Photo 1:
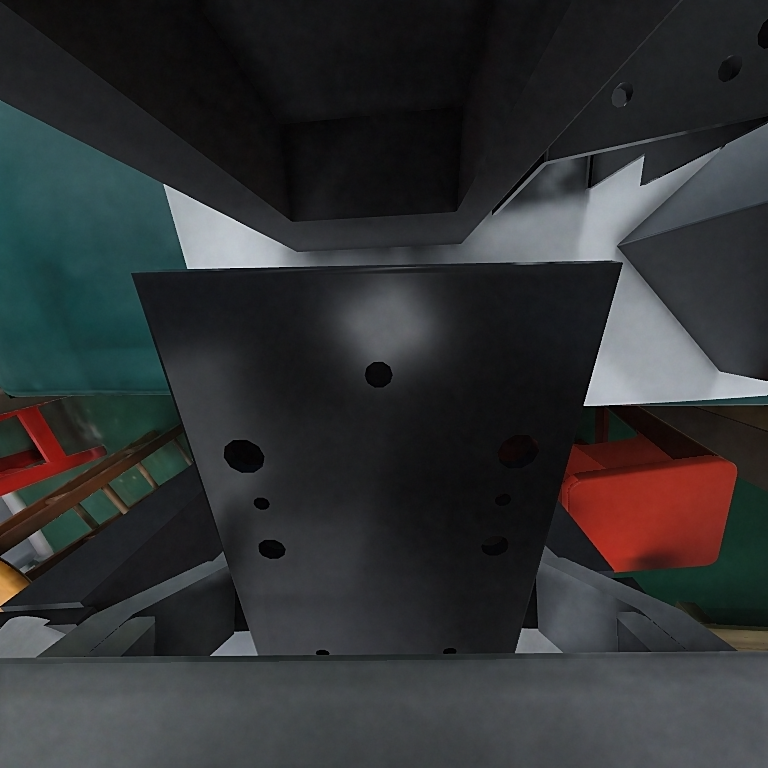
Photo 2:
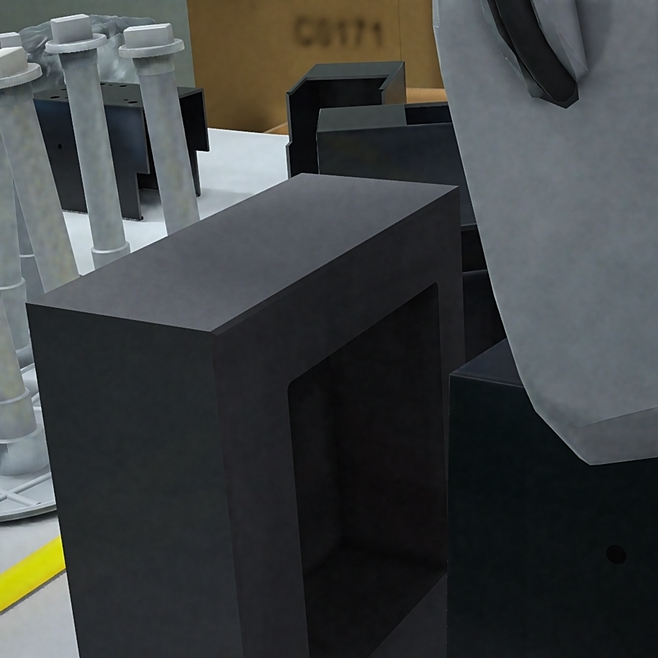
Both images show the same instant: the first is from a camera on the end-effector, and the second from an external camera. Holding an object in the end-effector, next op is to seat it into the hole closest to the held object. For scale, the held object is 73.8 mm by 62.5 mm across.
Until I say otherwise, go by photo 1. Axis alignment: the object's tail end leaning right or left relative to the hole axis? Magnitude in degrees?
0°
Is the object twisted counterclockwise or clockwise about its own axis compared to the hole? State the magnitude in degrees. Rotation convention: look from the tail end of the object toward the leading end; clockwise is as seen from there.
Clockwise, 5°
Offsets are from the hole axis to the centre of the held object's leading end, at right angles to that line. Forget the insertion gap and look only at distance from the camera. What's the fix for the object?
Move it away from the camera.
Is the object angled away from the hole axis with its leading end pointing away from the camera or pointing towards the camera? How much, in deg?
0°
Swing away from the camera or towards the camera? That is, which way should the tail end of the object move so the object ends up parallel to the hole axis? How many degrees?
0°
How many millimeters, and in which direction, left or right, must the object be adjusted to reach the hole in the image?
6 mm, left
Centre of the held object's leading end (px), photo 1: [379, 286]
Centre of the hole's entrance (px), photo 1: [350, 159]
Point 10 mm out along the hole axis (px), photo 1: [353, 208]
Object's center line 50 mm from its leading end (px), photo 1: [383, 445]
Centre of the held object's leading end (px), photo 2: [509, 492]
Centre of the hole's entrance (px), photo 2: [378, 489]
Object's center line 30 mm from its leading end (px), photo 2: [643, 521]
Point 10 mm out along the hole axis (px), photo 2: [418, 497]
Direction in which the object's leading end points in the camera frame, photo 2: [-0.86, -0.14, 0.50]
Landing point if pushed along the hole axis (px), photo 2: [391, 468]
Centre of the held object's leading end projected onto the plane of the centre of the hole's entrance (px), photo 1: [376, 152]
